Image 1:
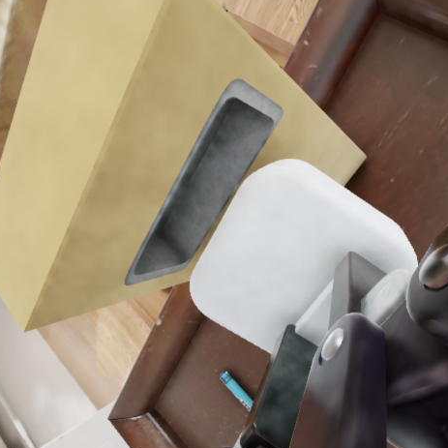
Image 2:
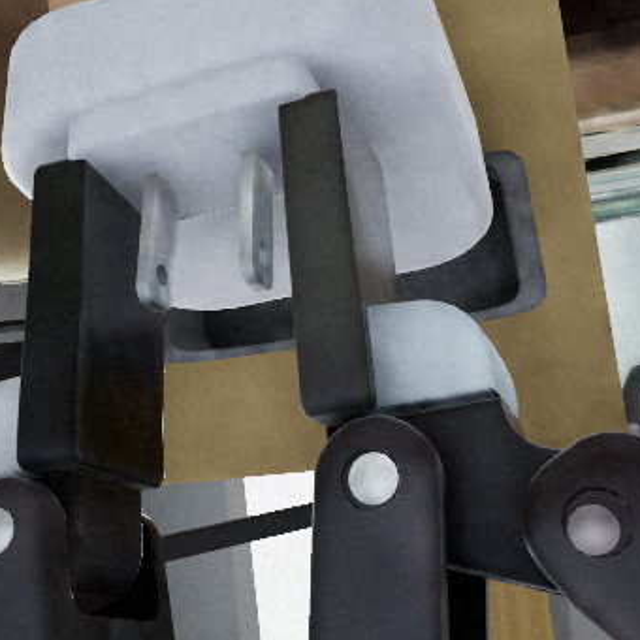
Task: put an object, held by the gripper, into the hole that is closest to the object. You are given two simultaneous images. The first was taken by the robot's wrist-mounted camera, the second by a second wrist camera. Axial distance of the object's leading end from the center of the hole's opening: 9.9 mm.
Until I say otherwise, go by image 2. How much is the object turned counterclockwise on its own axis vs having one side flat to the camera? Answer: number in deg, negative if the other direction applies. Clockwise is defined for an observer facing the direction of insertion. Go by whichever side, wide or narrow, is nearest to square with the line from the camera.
-30
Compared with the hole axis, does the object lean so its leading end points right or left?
right
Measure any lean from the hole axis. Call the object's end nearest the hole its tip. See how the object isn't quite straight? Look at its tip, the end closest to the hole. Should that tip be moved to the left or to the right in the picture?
Left
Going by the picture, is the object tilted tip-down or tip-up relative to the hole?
tip-down
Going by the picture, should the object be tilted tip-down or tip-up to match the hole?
tip-up
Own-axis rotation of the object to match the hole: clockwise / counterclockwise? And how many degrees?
2° clockwise
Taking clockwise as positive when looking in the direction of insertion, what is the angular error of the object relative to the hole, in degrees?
-2°
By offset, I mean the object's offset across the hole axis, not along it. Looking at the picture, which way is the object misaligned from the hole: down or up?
Up
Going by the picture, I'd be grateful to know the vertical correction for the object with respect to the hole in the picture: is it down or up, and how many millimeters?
Down, 3.5 mm
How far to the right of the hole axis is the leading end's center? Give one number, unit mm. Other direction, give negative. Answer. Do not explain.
1.5
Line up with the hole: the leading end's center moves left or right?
left
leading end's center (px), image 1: (225, 222)
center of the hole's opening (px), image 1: (202, 198)
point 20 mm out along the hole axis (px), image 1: (243, 238)
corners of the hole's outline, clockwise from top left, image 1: (228, 91), (276, 121), (186, 263), (126, 277)
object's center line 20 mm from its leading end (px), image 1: (275, 255)
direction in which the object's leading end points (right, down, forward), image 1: [-0.83, -0.56, -0.05]
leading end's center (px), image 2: (324, 237)
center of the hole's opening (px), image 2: (330, 261)
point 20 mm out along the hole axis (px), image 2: (300, 252)
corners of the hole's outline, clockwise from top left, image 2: (157, 216), (500, 160), (523, 311), (170, 355)
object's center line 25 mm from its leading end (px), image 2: (272, 168)
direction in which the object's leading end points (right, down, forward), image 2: [0.32, 0.43, 0.84]
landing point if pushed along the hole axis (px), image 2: (338, 242)
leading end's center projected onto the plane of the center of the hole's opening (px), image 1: (206, 203)
